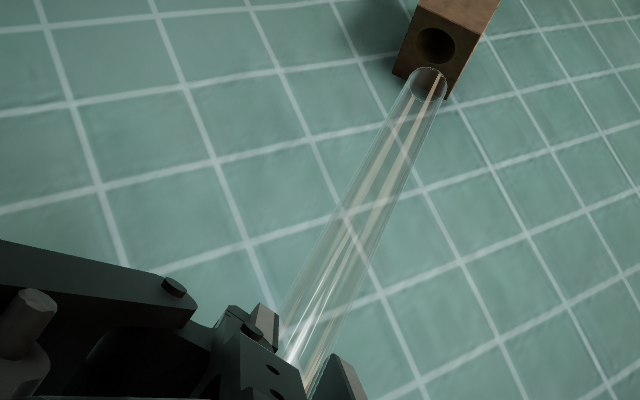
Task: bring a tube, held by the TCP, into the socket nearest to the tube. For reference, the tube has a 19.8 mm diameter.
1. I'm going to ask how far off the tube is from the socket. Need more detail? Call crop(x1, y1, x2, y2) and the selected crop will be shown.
crop(290, 0, 530, 240)
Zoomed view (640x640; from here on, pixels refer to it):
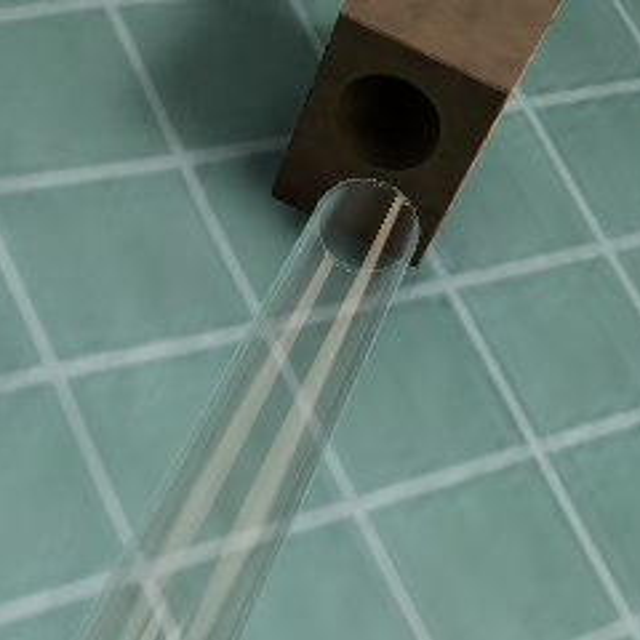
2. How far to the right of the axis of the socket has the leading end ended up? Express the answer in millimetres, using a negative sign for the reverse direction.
+6.7
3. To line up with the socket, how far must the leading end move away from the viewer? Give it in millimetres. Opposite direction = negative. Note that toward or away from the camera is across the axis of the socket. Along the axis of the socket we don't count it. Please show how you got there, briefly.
Leading end at (366, 226), socket at (386, 123)
Gap along the axis ≈ 14.4 mm
Pushed straight in, it lands at (393, 181)
Its miss has a component of 46.2 px away from the viewer
Scale that way ≈ 4.26 px/mm
Offset = 46.2 / 4.26 = 10.8 mm
Answer: -10.8
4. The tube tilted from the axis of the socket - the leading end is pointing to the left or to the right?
Left
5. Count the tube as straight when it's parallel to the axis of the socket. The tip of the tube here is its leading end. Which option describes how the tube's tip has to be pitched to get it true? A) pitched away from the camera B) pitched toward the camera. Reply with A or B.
B
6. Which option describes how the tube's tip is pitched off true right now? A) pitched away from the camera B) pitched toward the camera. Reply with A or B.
A
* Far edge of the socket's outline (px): (364, 161)
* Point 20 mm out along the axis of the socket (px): (347, 187)
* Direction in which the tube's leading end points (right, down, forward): [0.37, -0.61, 0.70]
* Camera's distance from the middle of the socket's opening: 28.4 cm
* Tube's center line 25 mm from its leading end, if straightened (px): (315, 312)
